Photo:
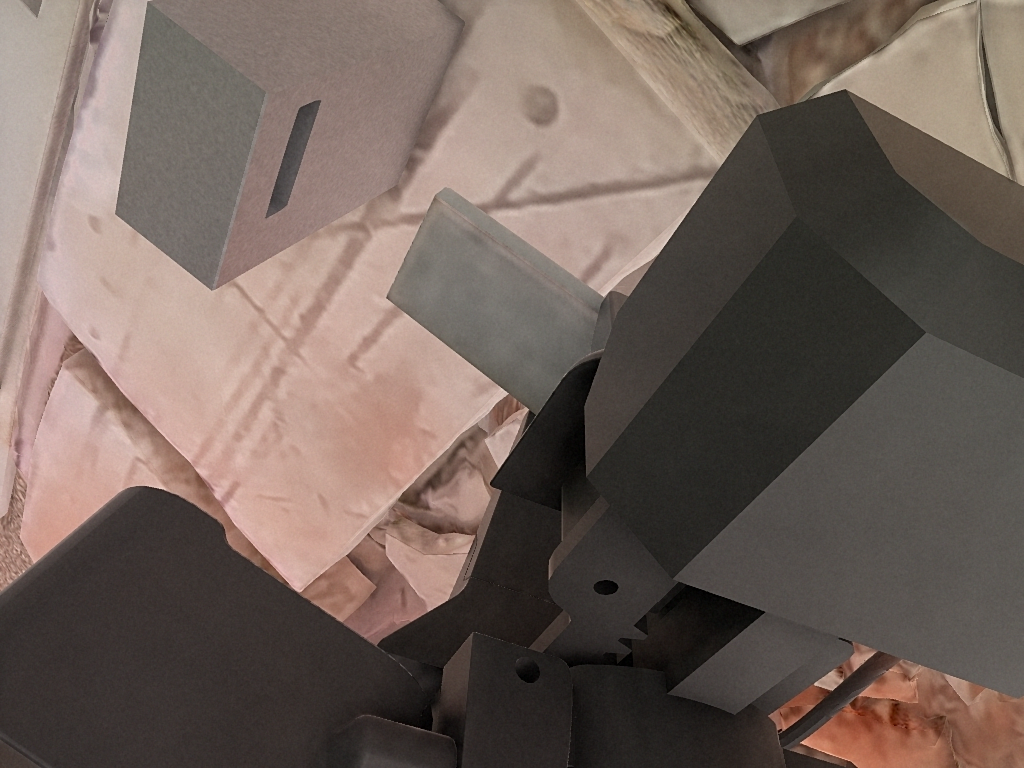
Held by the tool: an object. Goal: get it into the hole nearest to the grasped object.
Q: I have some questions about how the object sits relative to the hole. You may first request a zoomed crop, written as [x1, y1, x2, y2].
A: [190, 0, 660, 470]
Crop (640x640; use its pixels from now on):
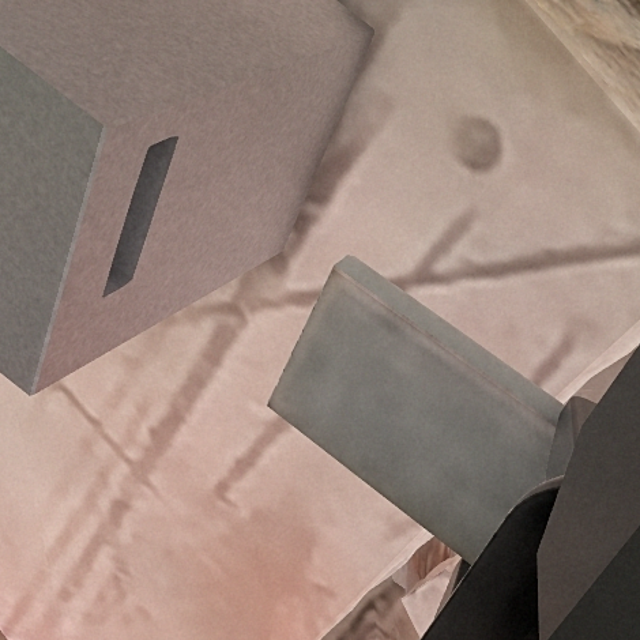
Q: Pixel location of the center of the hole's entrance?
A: (138, 219)
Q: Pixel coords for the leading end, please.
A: (306, 330)
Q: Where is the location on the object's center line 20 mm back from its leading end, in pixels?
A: (402, 401)
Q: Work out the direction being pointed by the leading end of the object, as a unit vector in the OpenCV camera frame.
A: [-0.80, -0.60, 0.08]
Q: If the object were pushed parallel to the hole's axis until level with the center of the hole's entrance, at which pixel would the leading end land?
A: (151, 211)
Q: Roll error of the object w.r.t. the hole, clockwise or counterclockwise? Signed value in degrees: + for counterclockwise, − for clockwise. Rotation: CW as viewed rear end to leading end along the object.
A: -3
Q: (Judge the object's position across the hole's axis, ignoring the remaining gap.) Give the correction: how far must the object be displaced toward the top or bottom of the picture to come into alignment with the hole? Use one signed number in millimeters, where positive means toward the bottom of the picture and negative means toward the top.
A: +2.3 mm
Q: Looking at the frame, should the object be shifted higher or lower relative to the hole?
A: Lower
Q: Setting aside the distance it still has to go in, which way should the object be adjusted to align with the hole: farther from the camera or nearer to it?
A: Nearer
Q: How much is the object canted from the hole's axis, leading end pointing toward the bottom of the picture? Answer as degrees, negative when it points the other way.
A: 1
